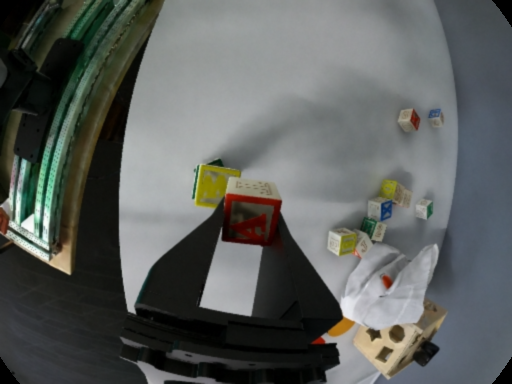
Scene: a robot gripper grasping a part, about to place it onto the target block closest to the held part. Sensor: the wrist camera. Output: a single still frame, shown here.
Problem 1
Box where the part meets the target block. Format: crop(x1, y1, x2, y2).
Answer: crop(160, 120, 330, 290)
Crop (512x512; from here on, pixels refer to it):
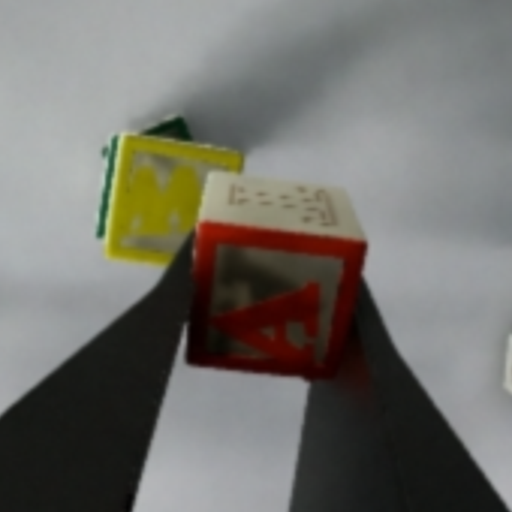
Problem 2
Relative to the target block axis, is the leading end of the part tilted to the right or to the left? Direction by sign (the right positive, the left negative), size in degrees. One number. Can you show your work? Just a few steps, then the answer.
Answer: Leading end at x=269, y=241
30 mm back along its center line: x=273, y=307
If it were straight, that would be at x=310, y=272
The difference has a component of 35.5 px to the left
At about 5.39 px/mm, that's 35.5 / 5.39 = 6.6 mm
Its back end leans asin(6.6 / 30) = 13° that way, so its leading end points to the right
So: 13
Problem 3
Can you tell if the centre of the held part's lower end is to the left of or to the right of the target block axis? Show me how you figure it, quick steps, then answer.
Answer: Leading end at x=269, y=241, target block at x=175, y=205
Gap along the axis ≈ 13.6 mm
Pushed straight on, it lands at x=255, y=231
Its miss has a component of 79.9 px to the right
Scale that way ≈ 4.12 px/mm
Offset = 79.9 / 4.12 = 19.4 mm
So: Right
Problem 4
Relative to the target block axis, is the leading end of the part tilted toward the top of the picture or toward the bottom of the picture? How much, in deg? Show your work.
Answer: Leading end at x=269, y=241
30 mm back along its center line: x=273, y=307
If it were straight, that would be at x=310, y=272
The difference has a component of 34.3 px toward the bottom of the picture
At about 5.39 px/mm, that's 34.3 / 5.39 = 6.4 mm
Its back end leans asin(6.4 / 30) = 12° that way, so its leading end points toward the top of the picture
So: Up, 12°
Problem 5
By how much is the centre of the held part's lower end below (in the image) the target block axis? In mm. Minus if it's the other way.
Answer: 7.0
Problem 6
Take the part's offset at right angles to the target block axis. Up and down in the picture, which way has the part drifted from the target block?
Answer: Down
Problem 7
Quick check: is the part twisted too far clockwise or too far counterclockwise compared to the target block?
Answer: counterclockwise
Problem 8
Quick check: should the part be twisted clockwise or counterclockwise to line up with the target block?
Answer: clockwise
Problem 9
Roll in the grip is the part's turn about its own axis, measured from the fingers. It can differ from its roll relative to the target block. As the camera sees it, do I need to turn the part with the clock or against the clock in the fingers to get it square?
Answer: with
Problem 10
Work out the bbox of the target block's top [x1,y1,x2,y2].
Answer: [103, 132, 246, 275]
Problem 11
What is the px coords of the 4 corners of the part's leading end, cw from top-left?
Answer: x=209, y=168, x=347, y=185, x=323, y=307, x=195, y=293
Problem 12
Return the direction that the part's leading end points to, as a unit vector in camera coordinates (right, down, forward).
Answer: [-0.05, -0.36, 0.93]
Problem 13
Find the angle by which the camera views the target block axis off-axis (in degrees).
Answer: 9°
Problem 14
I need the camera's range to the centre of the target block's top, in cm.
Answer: 15.0 cm
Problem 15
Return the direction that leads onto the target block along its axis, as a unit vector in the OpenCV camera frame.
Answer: [-0.28, -0.14, 0.95]
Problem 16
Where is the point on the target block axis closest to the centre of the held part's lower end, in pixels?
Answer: x=181, y=213
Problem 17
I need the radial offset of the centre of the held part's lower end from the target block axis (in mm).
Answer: 20.6 mm
